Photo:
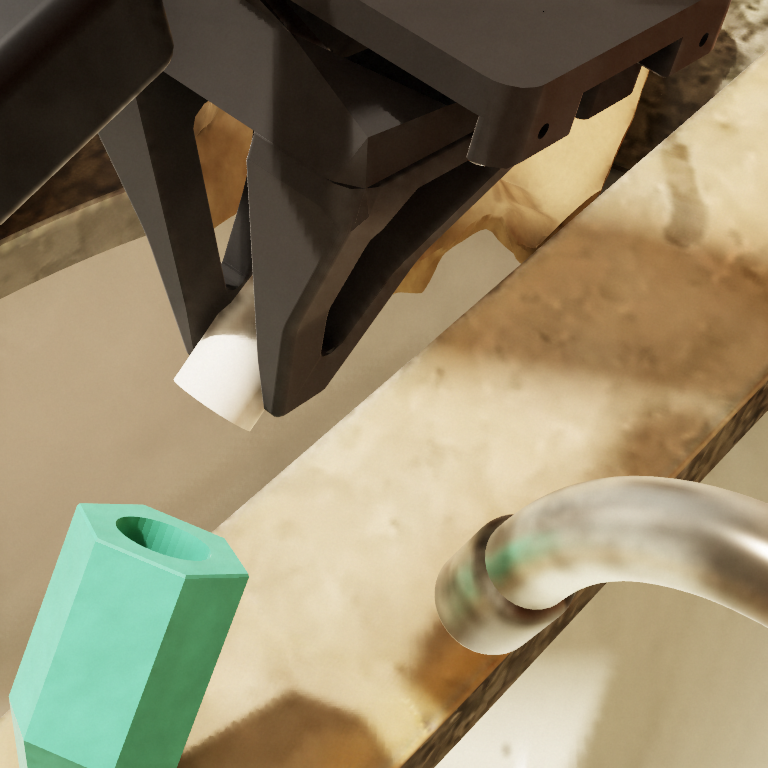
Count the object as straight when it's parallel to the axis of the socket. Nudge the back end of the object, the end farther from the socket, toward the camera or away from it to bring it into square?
Toward the camera
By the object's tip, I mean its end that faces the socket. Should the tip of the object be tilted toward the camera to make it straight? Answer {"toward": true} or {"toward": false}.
{"toward": false}
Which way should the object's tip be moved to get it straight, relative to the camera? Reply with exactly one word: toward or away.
away
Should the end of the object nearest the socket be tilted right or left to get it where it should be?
right
